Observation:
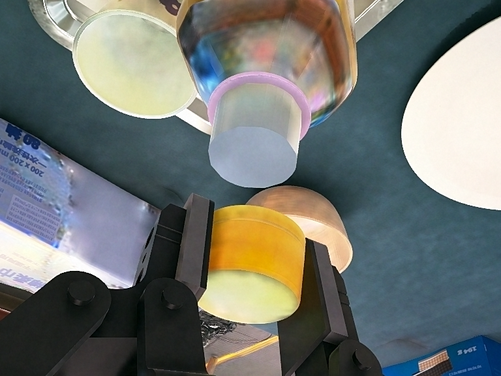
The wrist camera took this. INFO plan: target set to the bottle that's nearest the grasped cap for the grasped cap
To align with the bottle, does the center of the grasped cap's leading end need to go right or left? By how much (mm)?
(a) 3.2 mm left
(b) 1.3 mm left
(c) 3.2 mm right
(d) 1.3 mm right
a
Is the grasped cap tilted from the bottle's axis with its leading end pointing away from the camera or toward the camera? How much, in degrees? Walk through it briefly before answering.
If it were straight, the grasped cap would be seen about 56° from end-on
It's seen about 56° from end-on
Its rear end leans 56 - 56 = 0°
Final answer: 0 deg
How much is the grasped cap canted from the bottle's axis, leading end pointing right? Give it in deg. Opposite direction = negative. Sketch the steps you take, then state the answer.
Leading end at [252, 237]
20 mm back along its center line: [243, 297]
If it were straight, that would be at [244, 297]
The difference has a component of 1.5 px left
At about 3.63 px/mm, that's 1.5 / 3.63 = 0.4 mm
Its rear end leans asin(0.4 / 20) = 1° that way, so its leading end points right
Final answer: 1
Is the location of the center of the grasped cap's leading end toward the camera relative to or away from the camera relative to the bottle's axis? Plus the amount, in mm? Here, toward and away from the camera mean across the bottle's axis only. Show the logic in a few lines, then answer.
Leading end at [252, 237], bottle at [252, 159]
Gap along the axis ≈ 18.0 mm
Pushed straight on, it lands at [258, 192]
Its miss has a component of 31.6 px away from the camera
Scale that way ≈ 2.11 px/mm
Offset = 31.6 / 2.11 = 15.0 mm
Final answer: 15.0 mm away
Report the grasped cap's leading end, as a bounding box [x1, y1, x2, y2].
[200, 204, 305, 265]
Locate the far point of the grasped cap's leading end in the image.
[248, 264]
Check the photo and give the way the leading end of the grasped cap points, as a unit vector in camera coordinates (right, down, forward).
[0.13, -0.76, 0.64]
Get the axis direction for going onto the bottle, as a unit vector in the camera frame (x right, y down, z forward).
[0.11, -0.76, 0.64]
